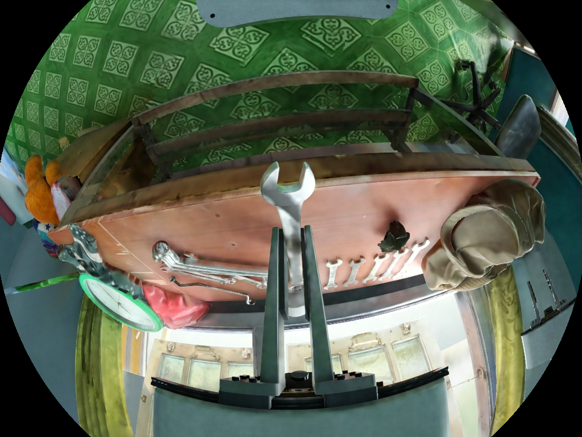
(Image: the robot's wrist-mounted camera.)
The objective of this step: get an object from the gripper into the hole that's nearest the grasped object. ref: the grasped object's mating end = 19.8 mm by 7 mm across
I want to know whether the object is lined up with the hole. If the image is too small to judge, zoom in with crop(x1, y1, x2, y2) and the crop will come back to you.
crop(250, 220, 350, 320)
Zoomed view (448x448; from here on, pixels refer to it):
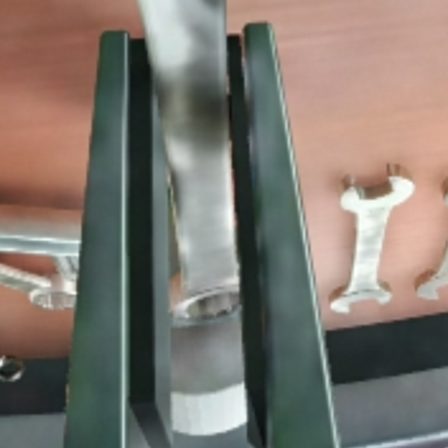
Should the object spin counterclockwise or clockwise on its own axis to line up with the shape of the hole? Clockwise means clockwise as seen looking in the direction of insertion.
Clockwise
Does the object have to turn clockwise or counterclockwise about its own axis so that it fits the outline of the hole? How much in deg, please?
8 degrees clockwise
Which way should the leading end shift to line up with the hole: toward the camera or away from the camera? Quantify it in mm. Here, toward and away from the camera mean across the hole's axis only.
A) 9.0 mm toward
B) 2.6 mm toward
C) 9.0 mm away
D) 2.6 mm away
D
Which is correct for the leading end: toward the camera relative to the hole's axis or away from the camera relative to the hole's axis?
Toward
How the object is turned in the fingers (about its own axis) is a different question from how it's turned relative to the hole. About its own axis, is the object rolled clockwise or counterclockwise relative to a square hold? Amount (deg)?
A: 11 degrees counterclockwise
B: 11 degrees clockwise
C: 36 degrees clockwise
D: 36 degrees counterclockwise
A
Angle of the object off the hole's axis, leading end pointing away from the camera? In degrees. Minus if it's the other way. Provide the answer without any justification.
-1
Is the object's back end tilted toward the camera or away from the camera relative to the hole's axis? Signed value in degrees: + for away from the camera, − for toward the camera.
+1
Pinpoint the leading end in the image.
(212, 306)
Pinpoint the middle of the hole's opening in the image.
(194, 303)
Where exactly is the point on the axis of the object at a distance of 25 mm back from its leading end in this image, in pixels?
(208, 265)
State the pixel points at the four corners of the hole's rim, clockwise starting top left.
(143, 287), (241, 277), (247, 319), (146, 329)
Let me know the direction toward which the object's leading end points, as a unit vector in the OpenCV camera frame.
[0.06, 0.63, 0.77]
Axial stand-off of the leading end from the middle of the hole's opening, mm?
4.5 mm
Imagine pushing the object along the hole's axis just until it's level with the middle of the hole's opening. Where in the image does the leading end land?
(212, 312)
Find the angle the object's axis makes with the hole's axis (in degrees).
1
